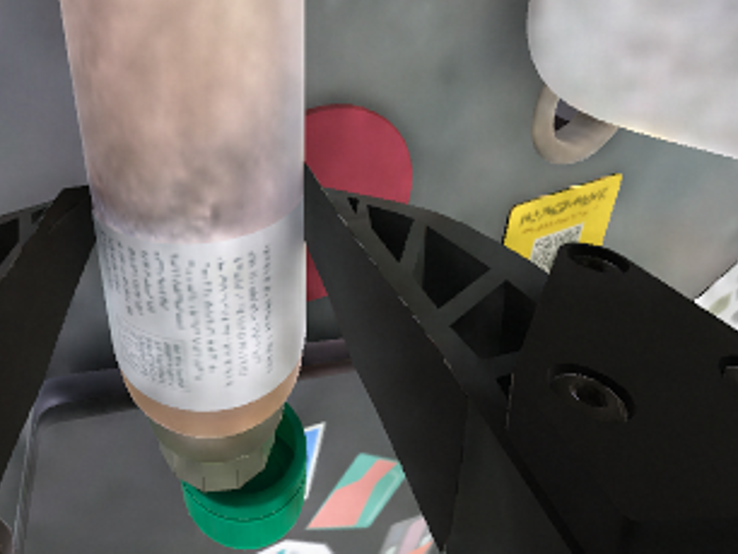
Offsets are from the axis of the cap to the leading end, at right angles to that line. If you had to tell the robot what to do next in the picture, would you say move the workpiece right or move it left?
I'd say move it right.
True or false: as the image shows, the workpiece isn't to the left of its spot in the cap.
False
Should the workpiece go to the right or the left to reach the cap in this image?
The right
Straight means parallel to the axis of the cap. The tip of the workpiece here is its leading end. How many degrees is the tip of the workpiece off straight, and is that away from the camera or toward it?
4°, away from the camera
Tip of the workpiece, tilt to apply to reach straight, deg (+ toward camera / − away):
4°
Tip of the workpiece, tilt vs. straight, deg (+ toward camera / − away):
-4°
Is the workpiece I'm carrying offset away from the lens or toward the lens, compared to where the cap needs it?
It's offset toward the lens.
